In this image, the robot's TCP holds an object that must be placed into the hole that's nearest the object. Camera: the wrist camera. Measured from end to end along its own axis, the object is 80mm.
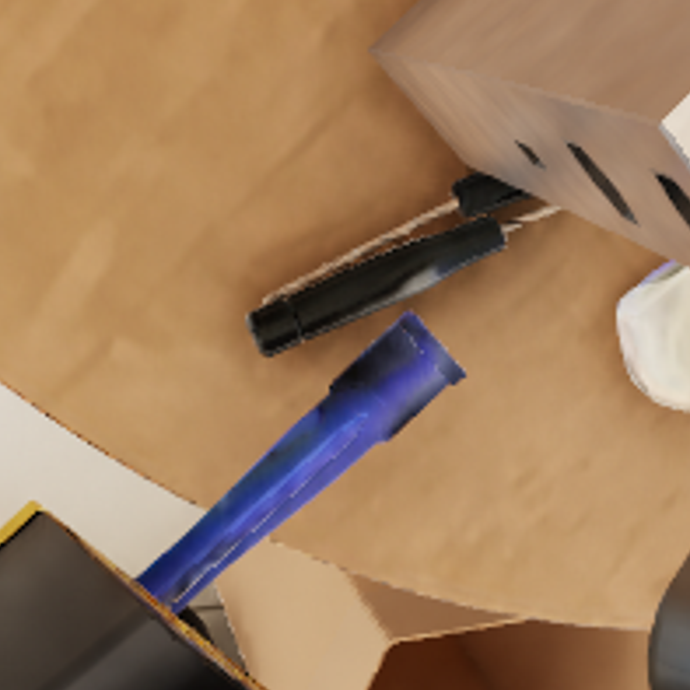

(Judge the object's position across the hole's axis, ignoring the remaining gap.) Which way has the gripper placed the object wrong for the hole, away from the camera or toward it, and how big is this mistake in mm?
Away from the camera, 7.2 mm.
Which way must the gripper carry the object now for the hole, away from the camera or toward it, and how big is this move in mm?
Toward the camera, 7.2 mm.
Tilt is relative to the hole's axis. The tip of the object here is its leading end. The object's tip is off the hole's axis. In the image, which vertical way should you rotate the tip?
Up
